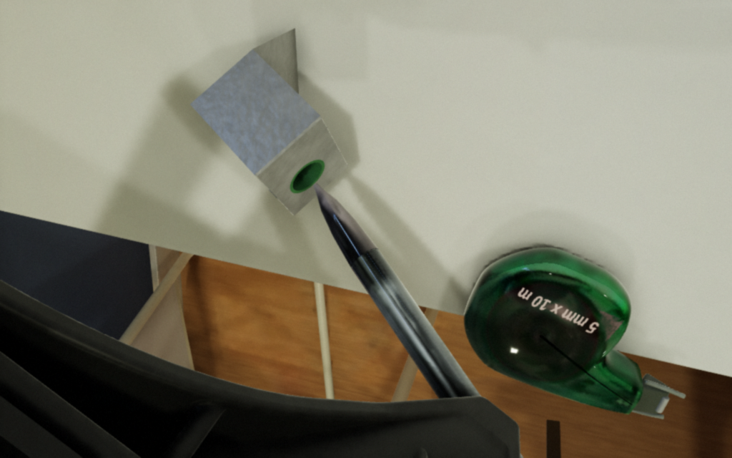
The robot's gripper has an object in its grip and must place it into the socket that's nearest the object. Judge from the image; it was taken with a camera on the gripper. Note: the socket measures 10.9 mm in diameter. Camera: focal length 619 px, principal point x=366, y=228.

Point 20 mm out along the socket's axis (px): x=351, y=223
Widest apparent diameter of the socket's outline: 37 px
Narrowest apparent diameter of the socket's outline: 17 px
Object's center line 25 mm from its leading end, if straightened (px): x=373, y=245
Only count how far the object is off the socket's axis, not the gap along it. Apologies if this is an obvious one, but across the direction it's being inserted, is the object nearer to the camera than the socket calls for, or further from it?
nearer
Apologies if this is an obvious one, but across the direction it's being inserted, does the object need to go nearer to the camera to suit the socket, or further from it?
further
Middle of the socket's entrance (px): x=307, y=176
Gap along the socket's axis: 5.4 mm
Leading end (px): x=315, y=184
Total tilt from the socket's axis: 8°
